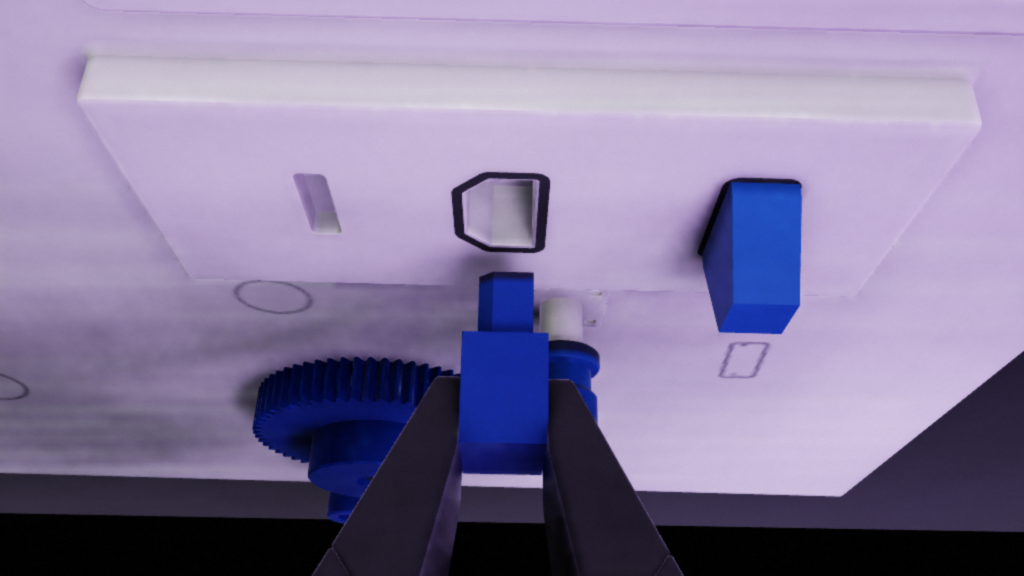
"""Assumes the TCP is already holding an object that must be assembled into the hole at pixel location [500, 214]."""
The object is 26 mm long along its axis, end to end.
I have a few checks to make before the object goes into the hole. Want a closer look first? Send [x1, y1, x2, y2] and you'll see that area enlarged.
[240, 50, 710, 520]
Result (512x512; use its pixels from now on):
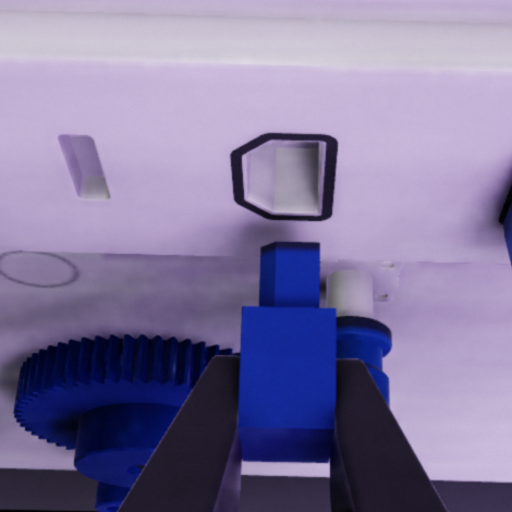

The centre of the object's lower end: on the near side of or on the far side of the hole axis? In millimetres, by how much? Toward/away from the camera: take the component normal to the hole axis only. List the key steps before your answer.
Leading end at (289, 265), hole at (283, 179)
Gap along the axis ≈ 8.4 mm
Pushed straight in, it lands at (291, 213)
Its miss has a component of 34.2 px to the far side
Scale that way ≈ 3.59 px/mm
Offset = 34.2 / 3.59 = 9.5 mm
Answer: 9.5 mm to the far side

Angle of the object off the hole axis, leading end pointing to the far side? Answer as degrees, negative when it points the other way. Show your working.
If it were straight, the object would be seen about 63° from end-on
It's seen about 68° from end-on
Its back end leans 68 - 63 = 5° to the far side, so its leading end points to the near side
Answer: -5
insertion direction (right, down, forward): [0.03, -0.89, 0.46]
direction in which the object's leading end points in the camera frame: [0.02, -0.92, 0.38]
